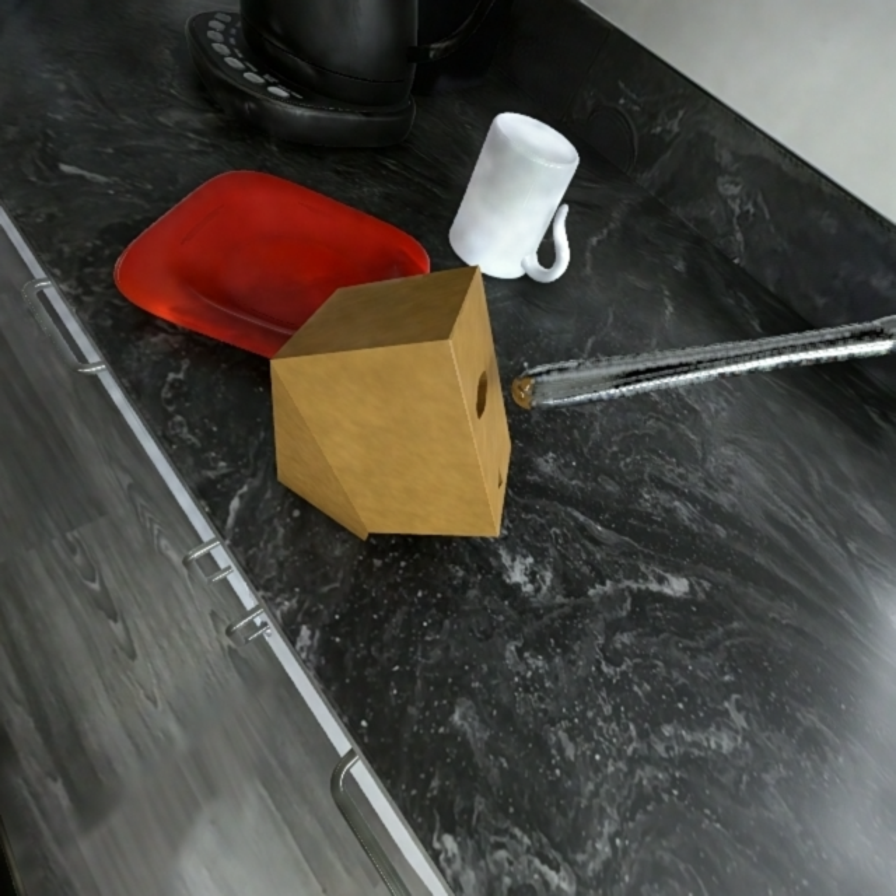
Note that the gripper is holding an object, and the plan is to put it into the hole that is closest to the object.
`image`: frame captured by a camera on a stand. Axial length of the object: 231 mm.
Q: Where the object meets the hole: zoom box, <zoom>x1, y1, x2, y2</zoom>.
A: <zoom>410, 210, 750, 550</zoom>
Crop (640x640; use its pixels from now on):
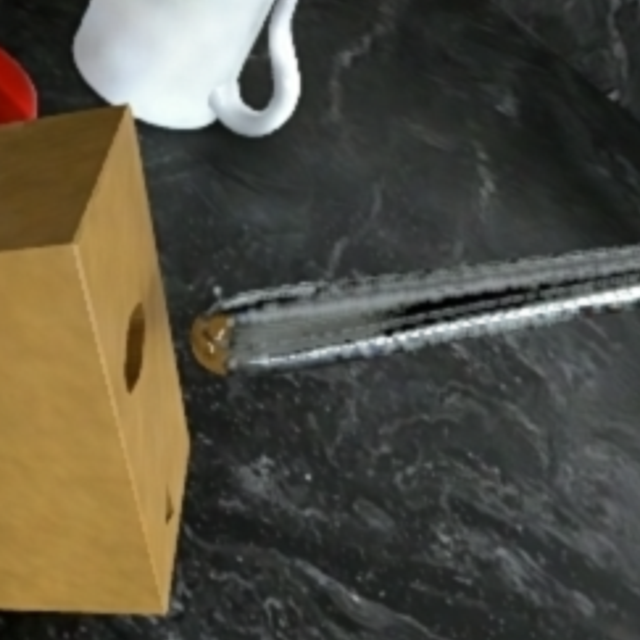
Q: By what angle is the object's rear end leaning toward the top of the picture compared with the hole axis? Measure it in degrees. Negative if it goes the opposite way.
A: 4.6
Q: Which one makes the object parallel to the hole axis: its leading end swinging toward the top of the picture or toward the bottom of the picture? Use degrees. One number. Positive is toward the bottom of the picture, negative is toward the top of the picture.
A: -4.6
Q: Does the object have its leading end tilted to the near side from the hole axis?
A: Yes
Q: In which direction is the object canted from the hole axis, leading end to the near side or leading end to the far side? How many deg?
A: Near side, 4.9 deg
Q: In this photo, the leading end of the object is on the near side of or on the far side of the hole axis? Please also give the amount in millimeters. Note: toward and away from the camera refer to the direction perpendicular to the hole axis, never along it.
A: Can't tell exactly from this view: probably between 5 mm to the far side and 15 mm to the far side. I'd look again from closer, or from another side.
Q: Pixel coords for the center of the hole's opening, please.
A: (135, 346)
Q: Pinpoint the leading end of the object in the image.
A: (191, 341)
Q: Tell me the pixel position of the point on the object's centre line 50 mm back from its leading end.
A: (480, 297)
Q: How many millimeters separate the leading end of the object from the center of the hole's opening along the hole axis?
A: 9 mm
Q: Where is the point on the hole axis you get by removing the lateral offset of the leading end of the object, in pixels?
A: (185, 342)
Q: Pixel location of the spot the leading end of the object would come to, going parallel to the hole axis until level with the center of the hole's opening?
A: (142, 345)
